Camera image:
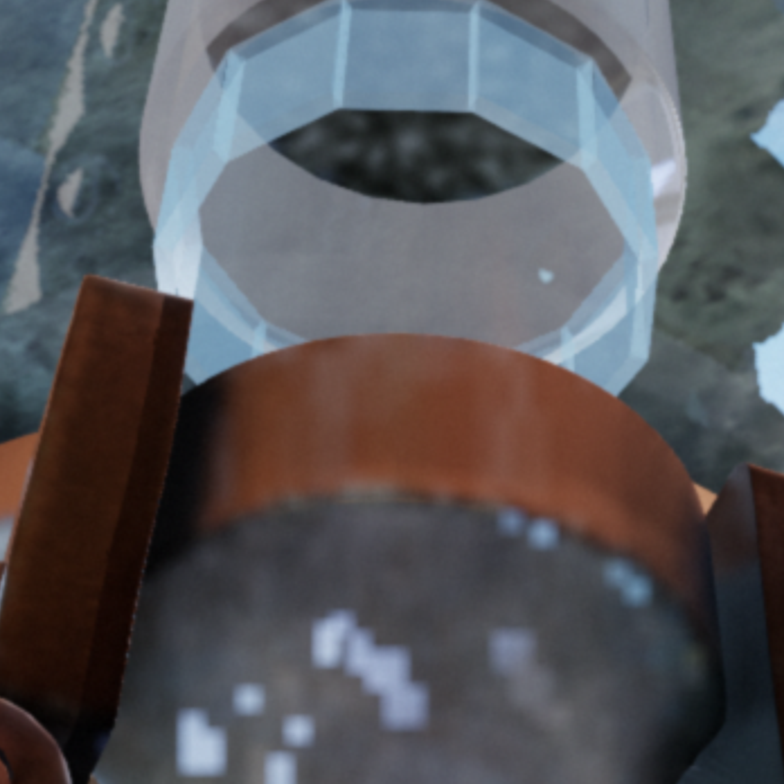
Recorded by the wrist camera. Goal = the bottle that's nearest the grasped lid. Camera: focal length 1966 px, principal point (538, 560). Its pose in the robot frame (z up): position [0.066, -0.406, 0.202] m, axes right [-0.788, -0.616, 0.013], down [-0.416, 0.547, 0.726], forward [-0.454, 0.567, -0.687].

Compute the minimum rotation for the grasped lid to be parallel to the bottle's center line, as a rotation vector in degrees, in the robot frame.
[-1, 0, 0]

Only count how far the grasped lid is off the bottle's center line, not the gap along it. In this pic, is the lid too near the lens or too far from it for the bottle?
Too far
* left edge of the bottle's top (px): (154, 289)

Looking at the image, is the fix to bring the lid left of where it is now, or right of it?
The fix is to bring it left.

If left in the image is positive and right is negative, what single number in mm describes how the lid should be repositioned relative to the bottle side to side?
+0.8 mm
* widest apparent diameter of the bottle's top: 504 px
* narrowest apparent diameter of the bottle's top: 392 px
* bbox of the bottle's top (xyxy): [154, 89, 658, 482]
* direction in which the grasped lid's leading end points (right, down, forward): [-0.02, -0.72, 0.70]
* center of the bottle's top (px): (408, 304)
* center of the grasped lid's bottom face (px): (406, 563)
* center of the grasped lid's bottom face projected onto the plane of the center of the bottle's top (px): (413, 404)

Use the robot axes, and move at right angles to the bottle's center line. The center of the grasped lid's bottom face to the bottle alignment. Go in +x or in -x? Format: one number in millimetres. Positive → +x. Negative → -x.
6.0

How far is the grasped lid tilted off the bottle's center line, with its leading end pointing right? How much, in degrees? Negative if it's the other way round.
0

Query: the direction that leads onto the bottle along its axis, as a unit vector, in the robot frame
[0.00, 0.00, -1.00]
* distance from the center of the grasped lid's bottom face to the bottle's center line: 9.8 mm
